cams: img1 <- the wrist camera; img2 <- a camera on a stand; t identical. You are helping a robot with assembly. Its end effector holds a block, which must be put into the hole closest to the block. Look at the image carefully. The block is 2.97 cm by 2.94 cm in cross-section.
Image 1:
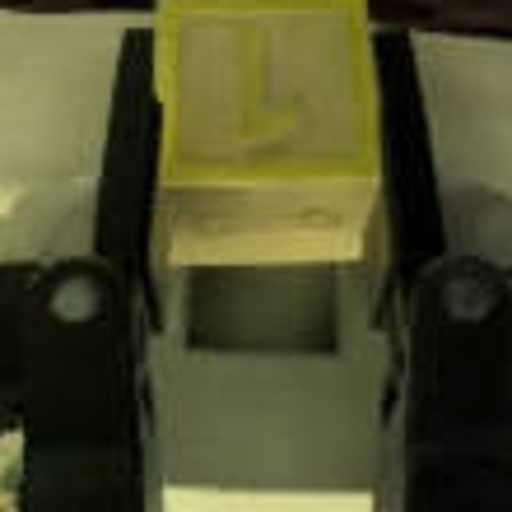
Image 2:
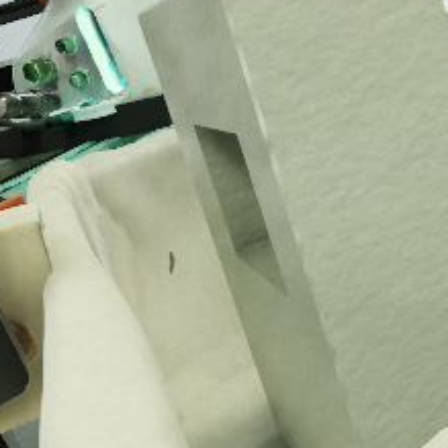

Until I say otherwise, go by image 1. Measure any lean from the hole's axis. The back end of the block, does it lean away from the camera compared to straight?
No
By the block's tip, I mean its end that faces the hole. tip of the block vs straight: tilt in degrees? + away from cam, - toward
+5.3°
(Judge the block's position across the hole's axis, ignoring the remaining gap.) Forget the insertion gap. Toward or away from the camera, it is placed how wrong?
Too far away from the camera
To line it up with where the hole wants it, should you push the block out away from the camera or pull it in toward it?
Pull in
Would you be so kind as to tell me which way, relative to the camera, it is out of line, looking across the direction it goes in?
Away from the camera
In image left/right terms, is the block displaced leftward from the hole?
Yes
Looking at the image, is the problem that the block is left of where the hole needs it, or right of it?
It's left of it.
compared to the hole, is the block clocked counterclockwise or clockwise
counterclockwise
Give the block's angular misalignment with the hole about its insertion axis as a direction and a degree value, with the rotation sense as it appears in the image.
anticlockwise 4.1 deg
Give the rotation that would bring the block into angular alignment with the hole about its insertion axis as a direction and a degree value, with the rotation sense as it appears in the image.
clockwise 4.1 deg
